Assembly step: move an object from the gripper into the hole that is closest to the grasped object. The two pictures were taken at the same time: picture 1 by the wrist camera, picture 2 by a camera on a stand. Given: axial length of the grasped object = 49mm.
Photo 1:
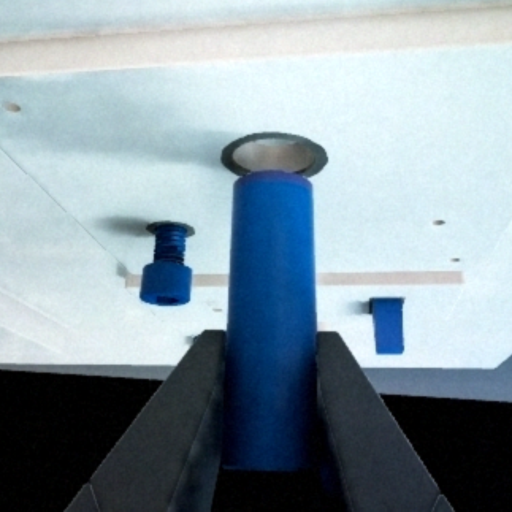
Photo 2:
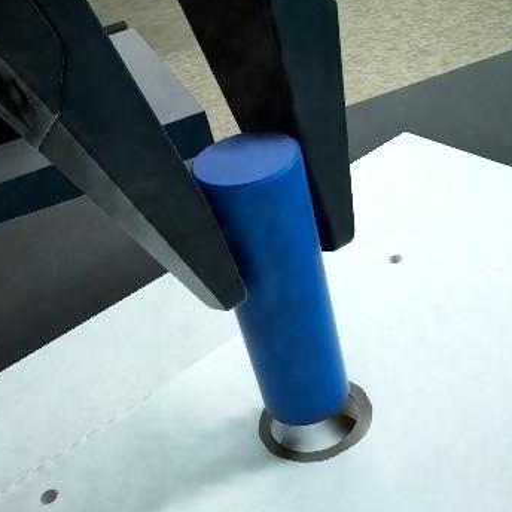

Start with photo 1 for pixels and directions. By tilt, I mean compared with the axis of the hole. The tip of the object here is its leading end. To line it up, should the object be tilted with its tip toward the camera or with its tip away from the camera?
Tilt it 2° with its tip away from the camera.
